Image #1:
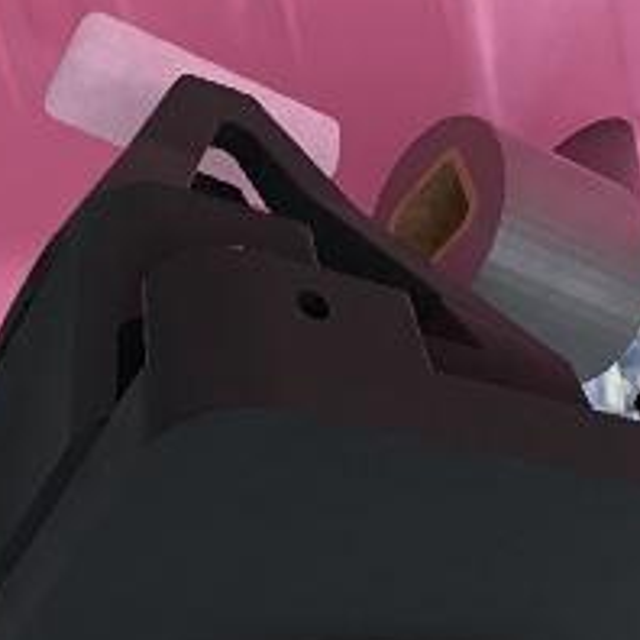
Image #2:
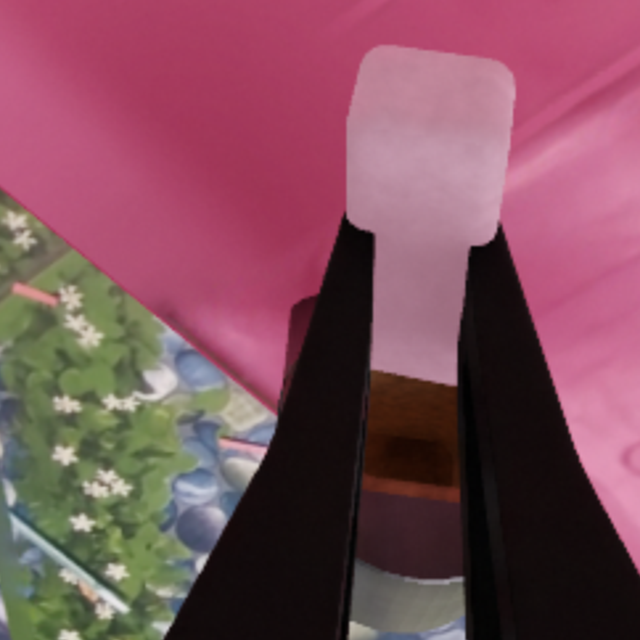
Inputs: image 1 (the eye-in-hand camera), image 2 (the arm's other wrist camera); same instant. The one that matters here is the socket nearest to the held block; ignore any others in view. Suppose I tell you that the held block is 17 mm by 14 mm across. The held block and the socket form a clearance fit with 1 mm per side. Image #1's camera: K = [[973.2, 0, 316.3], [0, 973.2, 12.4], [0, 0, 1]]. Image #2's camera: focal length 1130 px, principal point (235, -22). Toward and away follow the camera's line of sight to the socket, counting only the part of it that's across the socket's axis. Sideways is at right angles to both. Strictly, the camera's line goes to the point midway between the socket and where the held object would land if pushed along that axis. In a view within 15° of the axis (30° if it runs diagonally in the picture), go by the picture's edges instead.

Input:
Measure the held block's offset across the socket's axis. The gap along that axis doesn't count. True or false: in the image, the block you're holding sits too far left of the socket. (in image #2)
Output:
True
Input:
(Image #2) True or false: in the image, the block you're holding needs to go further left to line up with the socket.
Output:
False
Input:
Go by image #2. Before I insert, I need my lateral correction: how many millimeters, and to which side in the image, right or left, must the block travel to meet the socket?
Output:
4 mm, right
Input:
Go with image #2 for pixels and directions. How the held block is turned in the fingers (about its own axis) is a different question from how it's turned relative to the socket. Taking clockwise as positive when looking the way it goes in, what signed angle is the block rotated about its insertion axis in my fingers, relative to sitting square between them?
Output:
7°
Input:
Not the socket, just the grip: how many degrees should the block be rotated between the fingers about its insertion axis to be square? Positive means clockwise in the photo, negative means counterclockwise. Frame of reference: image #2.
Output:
-7°
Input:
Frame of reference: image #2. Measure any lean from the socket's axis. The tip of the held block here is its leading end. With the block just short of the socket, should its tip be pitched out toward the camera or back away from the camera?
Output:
Back away from the camera
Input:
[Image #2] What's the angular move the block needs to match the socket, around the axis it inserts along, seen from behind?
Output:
7 degrees counterclockwise
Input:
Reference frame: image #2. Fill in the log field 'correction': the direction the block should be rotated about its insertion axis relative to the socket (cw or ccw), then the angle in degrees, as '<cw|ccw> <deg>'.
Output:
ccw 7
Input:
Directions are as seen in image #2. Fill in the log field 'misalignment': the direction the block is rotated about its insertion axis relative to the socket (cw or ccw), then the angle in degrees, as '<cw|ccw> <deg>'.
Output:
cw 7
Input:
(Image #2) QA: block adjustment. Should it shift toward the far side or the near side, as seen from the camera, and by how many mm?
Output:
Near side, 3 mm
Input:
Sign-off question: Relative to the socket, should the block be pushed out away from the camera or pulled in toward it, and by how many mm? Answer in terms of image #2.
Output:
In toward the camera, 3 mm
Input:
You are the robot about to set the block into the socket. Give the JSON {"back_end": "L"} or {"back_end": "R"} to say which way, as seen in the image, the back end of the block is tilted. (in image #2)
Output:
{"back_end": "L"}
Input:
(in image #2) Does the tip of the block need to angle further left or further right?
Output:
Further left
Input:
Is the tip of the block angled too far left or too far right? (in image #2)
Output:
Too far right
